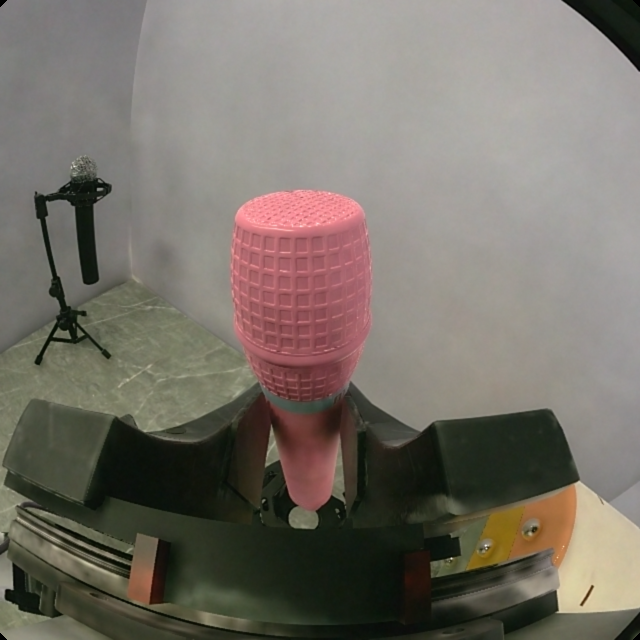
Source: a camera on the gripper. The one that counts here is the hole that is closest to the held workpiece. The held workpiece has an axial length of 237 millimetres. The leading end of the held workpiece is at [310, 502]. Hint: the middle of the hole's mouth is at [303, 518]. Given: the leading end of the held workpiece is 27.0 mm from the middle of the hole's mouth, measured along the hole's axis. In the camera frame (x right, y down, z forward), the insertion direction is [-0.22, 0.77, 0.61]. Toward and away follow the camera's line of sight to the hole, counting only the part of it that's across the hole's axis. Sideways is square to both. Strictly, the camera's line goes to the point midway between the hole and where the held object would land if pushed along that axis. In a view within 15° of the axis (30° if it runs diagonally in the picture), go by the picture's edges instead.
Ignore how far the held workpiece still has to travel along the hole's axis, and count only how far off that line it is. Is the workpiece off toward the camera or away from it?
away
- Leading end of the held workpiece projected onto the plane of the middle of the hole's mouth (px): [305, 511]
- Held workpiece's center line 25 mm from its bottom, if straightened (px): [317, 493]
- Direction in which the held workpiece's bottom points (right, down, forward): [-0.01, 0.78, 0.63]

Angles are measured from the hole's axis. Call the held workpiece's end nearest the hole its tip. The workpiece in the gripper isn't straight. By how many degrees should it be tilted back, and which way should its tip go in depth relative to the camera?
7°, tip toward the camera

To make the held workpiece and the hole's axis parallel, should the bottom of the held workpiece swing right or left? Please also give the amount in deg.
10° left
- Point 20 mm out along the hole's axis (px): [308, 512]
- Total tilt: 12°
